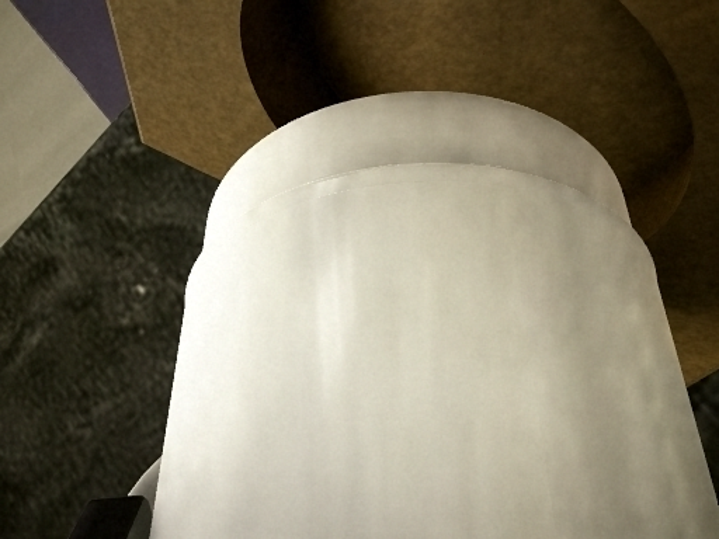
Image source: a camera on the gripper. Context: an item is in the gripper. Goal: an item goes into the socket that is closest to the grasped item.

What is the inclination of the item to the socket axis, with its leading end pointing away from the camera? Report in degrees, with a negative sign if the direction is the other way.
12
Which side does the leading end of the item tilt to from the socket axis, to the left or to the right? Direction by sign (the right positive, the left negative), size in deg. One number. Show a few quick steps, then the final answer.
Leading end at (412, 239)
30 mm back along its center line: (421, 408)
If it were straight, that would be at (330, 397)
The difference has a component of 83.5 px to the right
At about 6.95 px/mm, that's 83.5 / 6.95 = 12.0 mm
Its tail end leans asin(12.0 / 30) = 24° that way, so its leading end points to the left
Answer: -24
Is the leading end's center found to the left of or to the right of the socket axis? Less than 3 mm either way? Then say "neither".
right
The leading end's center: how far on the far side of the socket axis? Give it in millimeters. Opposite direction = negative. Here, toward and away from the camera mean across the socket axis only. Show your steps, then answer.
Leading end at (412, 239), socket at (445, 125)
Gap along the axis ≈ 15.3 mm
Pushed straight in, it lands at (448, 171)
Its miss has a component of 39.5 px further from the camera
Scale that way ≈ 3.65 px/mm
Offset = 39.5 / 3.65 = 10.8 mm
Answer: 10.8
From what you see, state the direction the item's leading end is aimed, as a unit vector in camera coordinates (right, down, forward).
[0.00, -0.82, 0.57]
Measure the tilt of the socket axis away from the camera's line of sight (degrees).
52°
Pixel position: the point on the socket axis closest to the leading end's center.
(406, 196)
